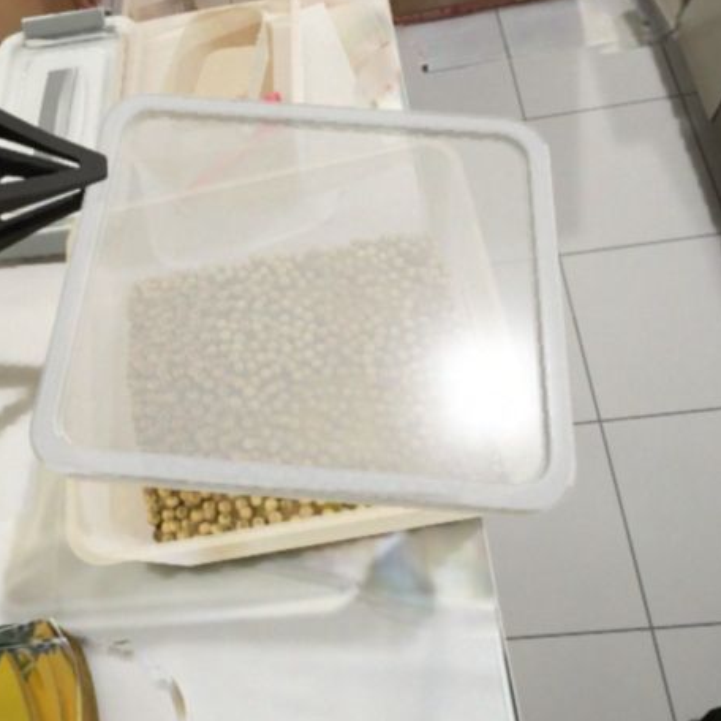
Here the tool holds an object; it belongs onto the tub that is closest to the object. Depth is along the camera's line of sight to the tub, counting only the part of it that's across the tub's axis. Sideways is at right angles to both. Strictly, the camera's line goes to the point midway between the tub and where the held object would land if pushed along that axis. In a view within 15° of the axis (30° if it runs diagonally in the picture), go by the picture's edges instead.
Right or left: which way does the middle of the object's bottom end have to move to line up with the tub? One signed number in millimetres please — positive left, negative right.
30
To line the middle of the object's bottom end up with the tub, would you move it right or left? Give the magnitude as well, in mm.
30 mm left
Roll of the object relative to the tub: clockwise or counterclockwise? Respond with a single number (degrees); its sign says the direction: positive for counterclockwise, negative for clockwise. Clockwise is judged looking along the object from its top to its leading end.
-13
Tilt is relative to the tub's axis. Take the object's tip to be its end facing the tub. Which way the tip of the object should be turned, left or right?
It should be turned to the right.
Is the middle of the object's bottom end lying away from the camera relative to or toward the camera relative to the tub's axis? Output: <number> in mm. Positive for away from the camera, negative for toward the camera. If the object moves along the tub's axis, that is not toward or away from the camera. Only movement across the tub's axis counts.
1
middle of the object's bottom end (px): [312, 287]
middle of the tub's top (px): [275, 331]
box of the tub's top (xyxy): [64, 129, 555, 572]
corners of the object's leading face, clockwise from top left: [115, 107], [538, 136], [568, 522], [29, 477]
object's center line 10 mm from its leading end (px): [312, 280]
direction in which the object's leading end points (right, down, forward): [-0.01, 0.45, 0.89]
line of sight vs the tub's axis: 23 degrees
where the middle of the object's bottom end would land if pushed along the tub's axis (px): [320, 306]
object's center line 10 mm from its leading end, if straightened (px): [309, 280]
